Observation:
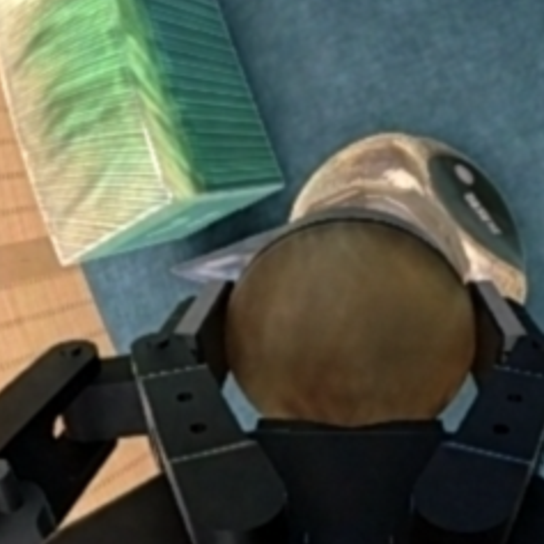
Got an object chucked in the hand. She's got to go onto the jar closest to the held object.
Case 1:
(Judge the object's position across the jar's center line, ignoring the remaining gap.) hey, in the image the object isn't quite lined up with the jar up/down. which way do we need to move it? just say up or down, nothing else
up
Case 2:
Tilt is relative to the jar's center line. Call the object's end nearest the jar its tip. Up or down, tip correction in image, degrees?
Down 4°
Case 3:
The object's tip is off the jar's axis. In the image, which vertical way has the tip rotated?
Up
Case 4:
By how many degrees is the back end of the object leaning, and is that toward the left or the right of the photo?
20°, toward the right.
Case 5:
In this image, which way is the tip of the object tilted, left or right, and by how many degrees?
Left, 20 degrees
